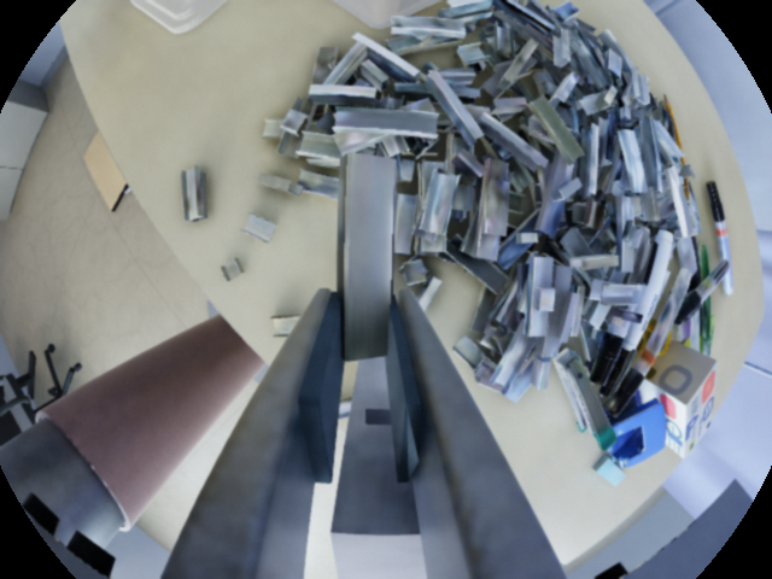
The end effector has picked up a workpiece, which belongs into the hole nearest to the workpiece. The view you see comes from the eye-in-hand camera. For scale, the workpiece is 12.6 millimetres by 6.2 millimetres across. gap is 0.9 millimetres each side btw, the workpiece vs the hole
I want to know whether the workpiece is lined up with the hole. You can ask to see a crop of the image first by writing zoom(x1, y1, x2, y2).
zoom(200, 150, 520, 470)
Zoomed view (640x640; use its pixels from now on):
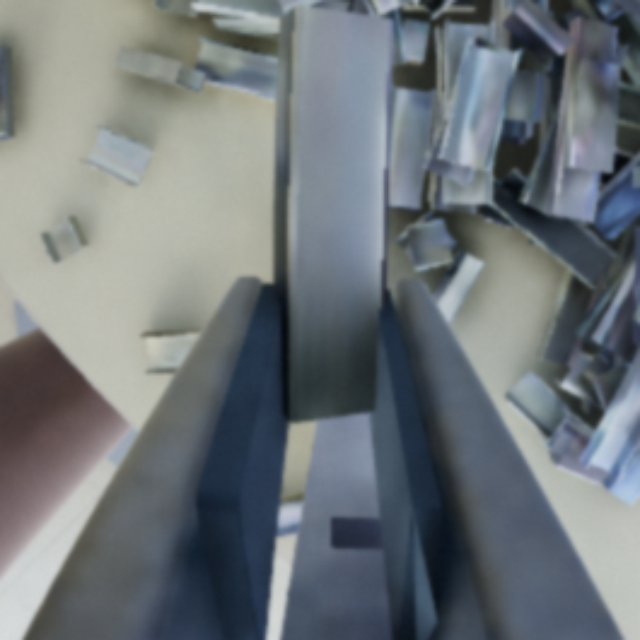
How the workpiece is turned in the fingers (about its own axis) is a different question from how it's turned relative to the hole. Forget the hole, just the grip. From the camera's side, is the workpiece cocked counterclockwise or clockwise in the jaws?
counterclockwise
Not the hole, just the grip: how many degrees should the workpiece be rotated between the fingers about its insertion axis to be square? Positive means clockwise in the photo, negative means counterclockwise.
23°
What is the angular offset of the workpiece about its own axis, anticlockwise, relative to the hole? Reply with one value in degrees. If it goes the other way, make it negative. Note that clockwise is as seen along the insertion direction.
26
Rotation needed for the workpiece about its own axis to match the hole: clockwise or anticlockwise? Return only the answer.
clockwise
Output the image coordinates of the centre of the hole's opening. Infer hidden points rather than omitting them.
(381, 533)
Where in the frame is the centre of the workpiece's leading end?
(329, 408)
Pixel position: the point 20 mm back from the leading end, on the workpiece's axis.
(331, 252)
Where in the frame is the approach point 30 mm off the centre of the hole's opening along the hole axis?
(392, 328)
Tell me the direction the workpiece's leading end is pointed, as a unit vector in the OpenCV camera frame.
[-0.02, 0.99, 0.15]
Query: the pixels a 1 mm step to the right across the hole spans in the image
7.1
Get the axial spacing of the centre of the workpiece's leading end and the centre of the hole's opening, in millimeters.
19
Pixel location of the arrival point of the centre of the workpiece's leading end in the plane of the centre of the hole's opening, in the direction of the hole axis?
(327, 532)
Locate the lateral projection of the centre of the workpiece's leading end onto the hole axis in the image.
(388, 409)
